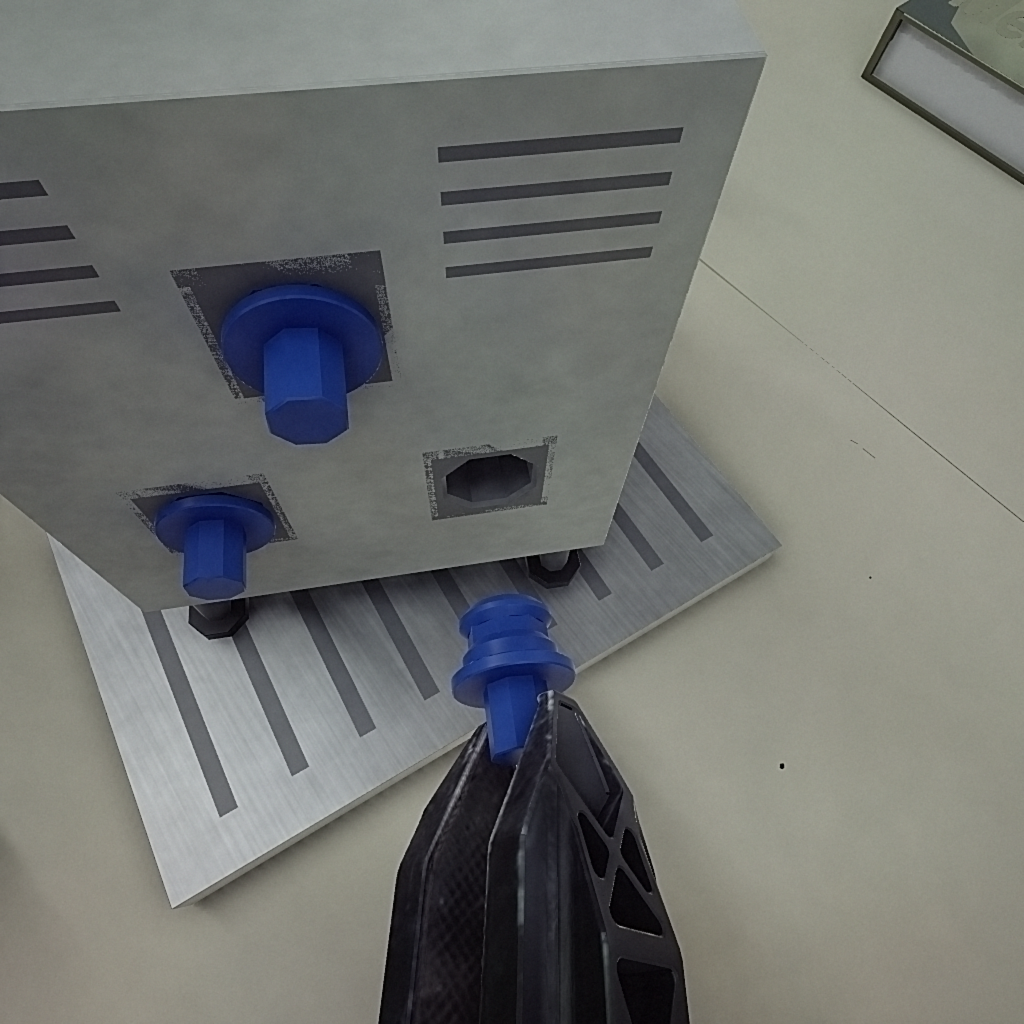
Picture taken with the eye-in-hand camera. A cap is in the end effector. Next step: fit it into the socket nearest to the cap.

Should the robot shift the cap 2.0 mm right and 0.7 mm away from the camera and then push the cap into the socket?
No. Swing the cap's back end 6° away from the camera, pivoting on its leading end. Then make that move, and slide it straight in.
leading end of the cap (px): (503, 611)
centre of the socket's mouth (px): (489, 482)
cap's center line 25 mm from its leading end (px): (522, 739)
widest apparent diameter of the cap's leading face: 88 px
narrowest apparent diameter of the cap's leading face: 38 px
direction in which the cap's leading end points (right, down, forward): [-0.14, -0.82, 0.55]
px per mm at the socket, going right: 4.6
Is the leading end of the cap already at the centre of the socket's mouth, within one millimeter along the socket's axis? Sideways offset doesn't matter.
no
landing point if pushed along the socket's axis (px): (480, 482)
